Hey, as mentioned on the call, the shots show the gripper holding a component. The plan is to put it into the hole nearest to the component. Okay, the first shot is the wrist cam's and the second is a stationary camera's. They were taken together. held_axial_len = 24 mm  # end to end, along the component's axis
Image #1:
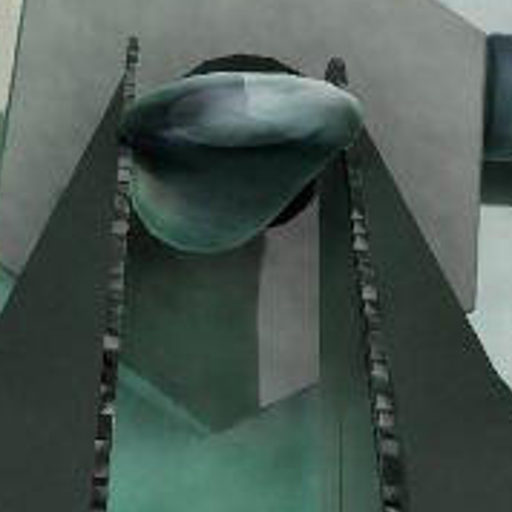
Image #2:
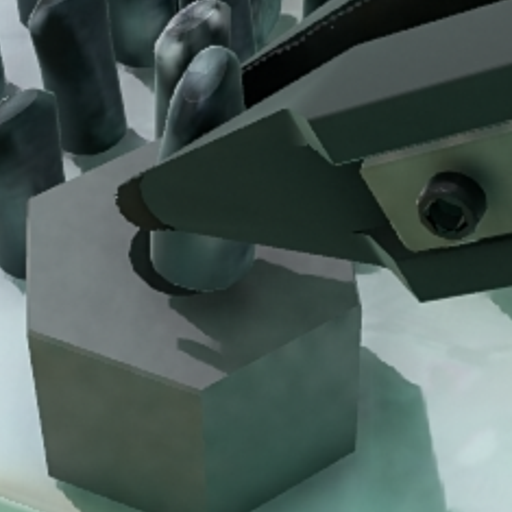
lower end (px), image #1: x=204, y=174
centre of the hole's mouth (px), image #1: x=244, y=140
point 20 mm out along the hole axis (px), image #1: x=268, y=80
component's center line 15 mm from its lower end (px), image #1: x=227, y=142
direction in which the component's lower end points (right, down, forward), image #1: [-0.10, 0.33, 0.94]
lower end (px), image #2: x=202, y=257
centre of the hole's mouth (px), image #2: x=188, y=249
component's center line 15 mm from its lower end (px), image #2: x=205, y=149
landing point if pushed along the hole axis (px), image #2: x=203, y=275
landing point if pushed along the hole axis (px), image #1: x=202, y=180

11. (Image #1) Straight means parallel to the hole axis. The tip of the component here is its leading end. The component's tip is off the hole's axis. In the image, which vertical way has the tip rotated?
Up

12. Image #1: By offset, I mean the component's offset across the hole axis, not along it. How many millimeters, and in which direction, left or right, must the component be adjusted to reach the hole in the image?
3.1 mm, right

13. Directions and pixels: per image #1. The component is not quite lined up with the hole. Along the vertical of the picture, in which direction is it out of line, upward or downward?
Downward

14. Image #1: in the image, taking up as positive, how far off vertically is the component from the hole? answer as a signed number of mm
-3.0 mm

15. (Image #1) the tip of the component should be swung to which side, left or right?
right

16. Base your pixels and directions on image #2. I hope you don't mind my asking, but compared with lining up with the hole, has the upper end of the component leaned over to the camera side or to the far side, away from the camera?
Far side

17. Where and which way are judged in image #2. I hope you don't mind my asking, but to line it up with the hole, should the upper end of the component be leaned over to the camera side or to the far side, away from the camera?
Camera side
